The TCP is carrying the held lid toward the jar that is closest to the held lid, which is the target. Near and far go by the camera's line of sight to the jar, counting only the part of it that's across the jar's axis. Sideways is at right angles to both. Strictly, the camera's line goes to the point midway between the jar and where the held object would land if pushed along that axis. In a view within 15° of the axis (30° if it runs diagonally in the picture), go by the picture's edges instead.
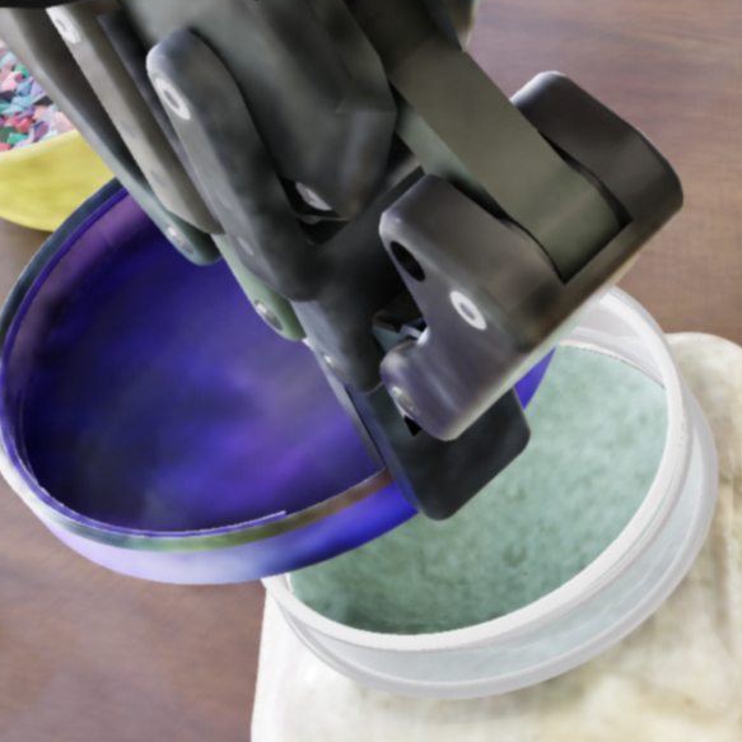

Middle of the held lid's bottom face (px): (286, 349)
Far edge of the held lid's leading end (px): (197, 188)
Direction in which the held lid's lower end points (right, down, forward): [0.32, 0.62, 0.72]
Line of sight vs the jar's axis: 43 degrees
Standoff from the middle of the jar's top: 33 mm
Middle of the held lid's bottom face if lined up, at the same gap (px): (389, 329)
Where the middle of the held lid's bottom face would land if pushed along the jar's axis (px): (356, 463)
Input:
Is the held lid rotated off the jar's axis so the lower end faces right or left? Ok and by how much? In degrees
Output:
Left, 1 degree
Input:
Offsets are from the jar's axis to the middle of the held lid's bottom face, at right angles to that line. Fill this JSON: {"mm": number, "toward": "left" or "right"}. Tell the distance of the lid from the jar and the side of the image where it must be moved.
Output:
{"mm": 17, "toward": "right"}
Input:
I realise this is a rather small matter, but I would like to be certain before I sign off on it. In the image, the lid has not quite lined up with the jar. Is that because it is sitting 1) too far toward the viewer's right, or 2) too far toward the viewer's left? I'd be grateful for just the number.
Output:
2
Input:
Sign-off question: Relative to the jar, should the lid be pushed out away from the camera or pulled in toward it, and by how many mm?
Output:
In toward the camera, 8 mm
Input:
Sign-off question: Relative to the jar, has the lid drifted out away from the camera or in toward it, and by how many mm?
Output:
Out away from the camera, 8 mm
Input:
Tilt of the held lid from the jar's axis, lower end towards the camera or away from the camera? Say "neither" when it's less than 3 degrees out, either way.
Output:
neither
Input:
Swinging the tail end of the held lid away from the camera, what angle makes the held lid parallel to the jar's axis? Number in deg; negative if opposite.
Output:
-1
